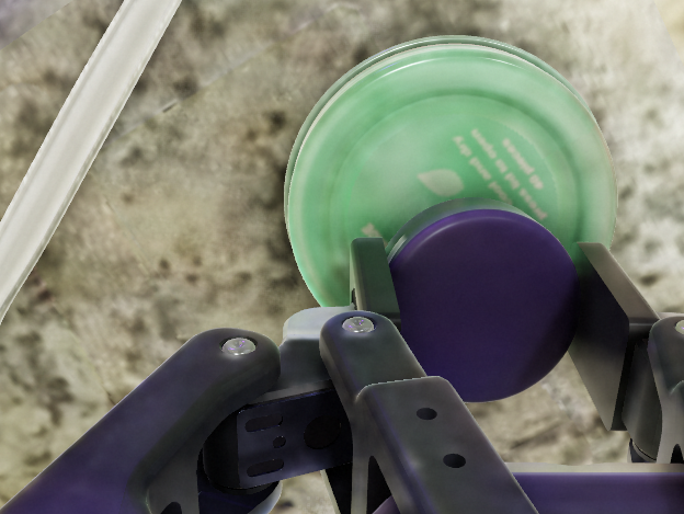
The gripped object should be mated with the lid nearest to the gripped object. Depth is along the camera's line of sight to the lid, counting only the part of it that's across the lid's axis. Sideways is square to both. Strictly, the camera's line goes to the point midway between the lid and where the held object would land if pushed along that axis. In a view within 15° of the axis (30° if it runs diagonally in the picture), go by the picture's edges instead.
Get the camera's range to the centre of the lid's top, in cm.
17.4 cm
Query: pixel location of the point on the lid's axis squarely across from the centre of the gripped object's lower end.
[454, 224]
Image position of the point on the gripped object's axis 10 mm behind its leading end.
[477, 304]
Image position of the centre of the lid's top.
[452, 219]
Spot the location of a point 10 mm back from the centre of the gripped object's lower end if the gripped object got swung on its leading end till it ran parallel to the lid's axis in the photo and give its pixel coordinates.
[473, 308]
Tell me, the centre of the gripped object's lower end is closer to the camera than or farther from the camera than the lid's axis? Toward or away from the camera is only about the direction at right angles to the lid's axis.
Farther
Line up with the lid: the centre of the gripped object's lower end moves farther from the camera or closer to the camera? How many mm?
Closer, 15 mm
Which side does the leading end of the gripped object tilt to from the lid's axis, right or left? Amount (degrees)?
Left, 6 deg
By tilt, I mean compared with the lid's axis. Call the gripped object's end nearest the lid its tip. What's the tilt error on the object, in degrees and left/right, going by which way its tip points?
6° left
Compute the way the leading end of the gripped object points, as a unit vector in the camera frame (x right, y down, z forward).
[-0.06, -0.26, 0.96]
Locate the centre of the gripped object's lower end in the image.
[467, 289]
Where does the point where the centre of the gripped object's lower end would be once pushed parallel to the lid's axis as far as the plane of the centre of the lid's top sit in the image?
[465, 283]
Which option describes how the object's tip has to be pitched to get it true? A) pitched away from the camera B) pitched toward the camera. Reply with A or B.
B
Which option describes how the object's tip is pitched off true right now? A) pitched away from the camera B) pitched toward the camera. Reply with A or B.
A
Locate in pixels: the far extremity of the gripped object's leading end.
[497, 370]
